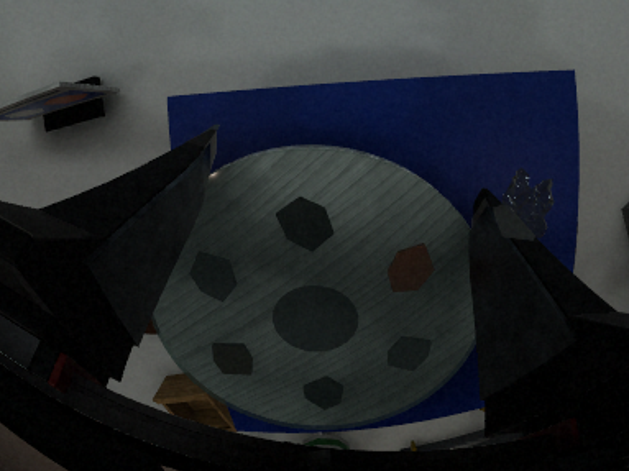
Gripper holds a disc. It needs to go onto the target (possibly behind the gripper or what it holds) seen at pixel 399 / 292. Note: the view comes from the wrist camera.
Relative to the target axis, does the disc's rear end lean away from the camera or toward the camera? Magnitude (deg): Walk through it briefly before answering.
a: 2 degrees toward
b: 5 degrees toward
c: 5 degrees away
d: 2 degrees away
If it were straight, the disc would be seen about 32° from end-on
It's seen about 34° from end-on
Its rear end leans 34 - 32 = 2° away from the camera, so its leading end points toward the camera
So: d
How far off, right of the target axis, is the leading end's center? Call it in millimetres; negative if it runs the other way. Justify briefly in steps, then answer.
Leading end at (315, 311), target at (399, 292)
Gap along the axis ≈ 12.4 mm
Pushed straight on, it lands at (316, 295)
Its miss has a component of 82.9 px left
Scale that way ≈ 2.54 px/mm
Offset = 82.9 / 2.54 = 32.6 mm
So: -32.6
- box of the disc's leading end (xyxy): [155, 145, 479, 415]
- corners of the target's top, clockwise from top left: (165, 95), (575, 68), (553, 385), (235, 431)
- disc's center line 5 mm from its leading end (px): (315, 319)
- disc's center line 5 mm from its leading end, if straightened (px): (315, 318)
